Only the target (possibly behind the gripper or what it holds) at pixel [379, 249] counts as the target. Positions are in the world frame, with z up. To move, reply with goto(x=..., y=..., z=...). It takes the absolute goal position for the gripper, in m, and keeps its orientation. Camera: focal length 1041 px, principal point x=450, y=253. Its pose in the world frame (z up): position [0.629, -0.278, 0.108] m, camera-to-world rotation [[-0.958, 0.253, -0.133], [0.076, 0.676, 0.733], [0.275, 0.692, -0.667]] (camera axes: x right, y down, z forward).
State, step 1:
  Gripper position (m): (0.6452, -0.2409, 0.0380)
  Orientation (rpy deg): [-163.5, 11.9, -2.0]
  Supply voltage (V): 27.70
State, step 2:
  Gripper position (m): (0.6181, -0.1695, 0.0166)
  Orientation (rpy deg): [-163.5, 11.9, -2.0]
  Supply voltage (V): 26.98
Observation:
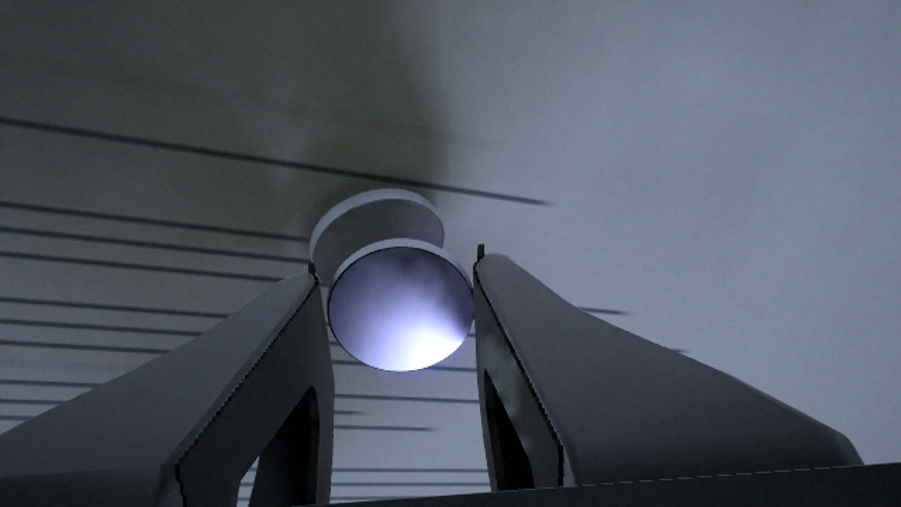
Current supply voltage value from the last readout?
26.98 V

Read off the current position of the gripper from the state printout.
(0.6181, -0.1695, 0.0166)

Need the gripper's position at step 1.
(0.6452, -0.2409, 0.0380)

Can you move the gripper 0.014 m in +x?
goto(x=0.6321, y=-0.1695, z=0.0166)
